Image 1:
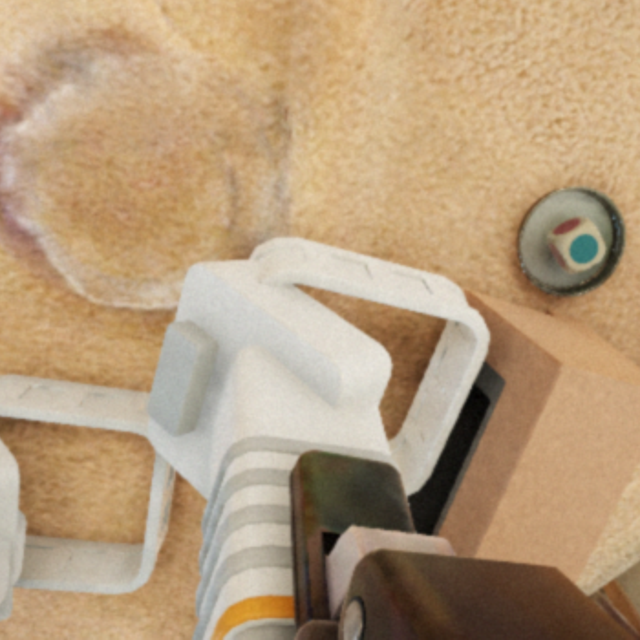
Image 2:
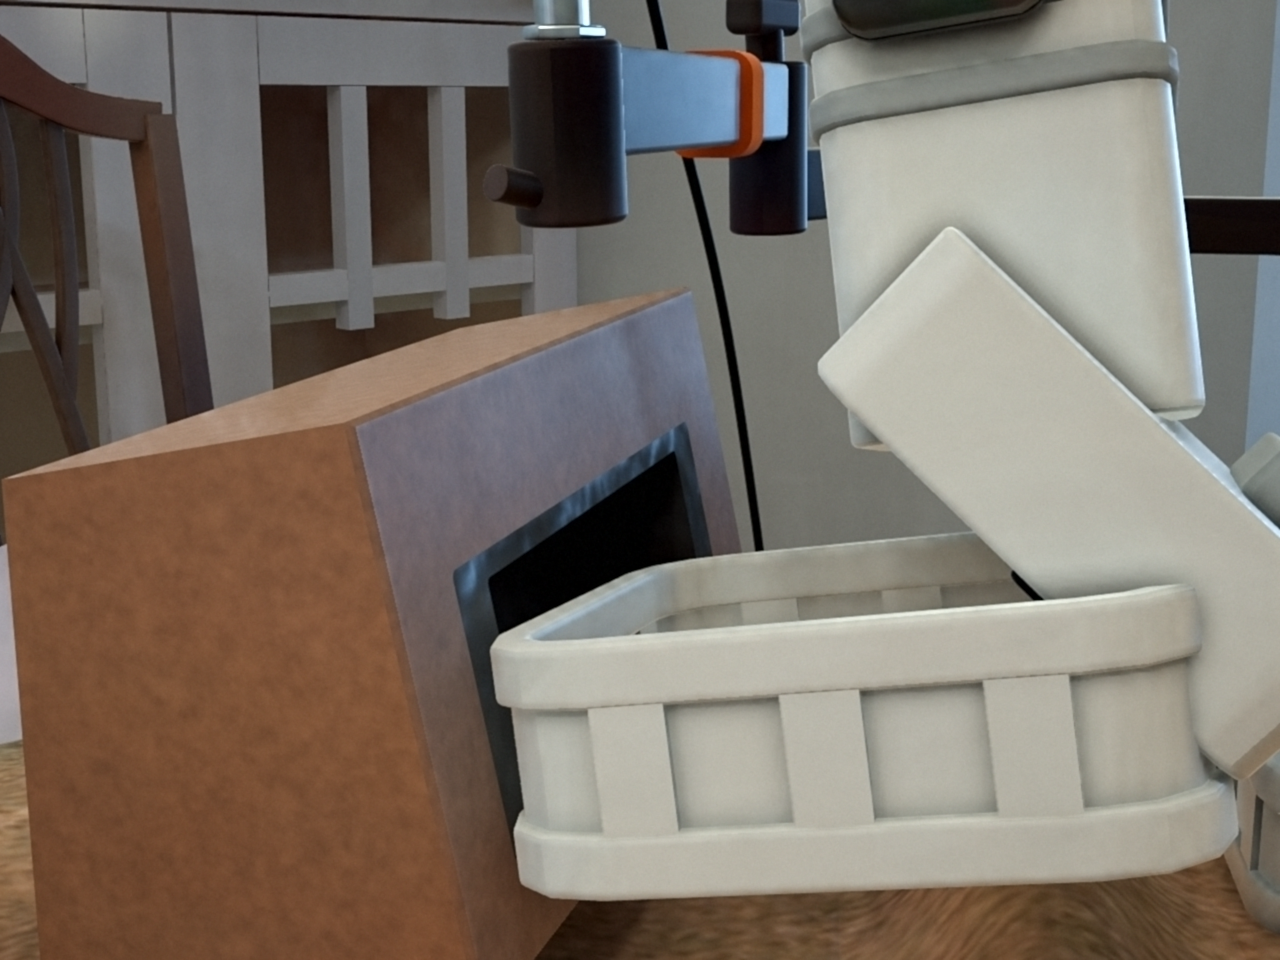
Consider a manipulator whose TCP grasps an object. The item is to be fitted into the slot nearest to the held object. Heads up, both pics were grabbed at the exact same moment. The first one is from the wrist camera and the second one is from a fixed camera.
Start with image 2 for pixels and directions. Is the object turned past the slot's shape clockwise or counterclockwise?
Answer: clockwise
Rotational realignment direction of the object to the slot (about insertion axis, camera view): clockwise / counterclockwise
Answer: counterclockwise
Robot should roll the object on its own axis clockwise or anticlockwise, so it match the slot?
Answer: anticlockwise
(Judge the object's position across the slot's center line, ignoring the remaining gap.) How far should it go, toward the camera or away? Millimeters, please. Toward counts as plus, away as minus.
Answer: -27.3 mm
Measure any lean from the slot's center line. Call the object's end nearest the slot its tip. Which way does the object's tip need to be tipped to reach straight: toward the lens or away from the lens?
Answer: Away from the lens, by 3°.
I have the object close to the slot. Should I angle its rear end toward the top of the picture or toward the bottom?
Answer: Top
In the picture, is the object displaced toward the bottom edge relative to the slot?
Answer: Yes
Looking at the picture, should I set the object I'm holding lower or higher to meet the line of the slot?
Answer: higher
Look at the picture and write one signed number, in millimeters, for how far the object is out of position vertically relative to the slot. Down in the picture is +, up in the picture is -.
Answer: +12.8 mm
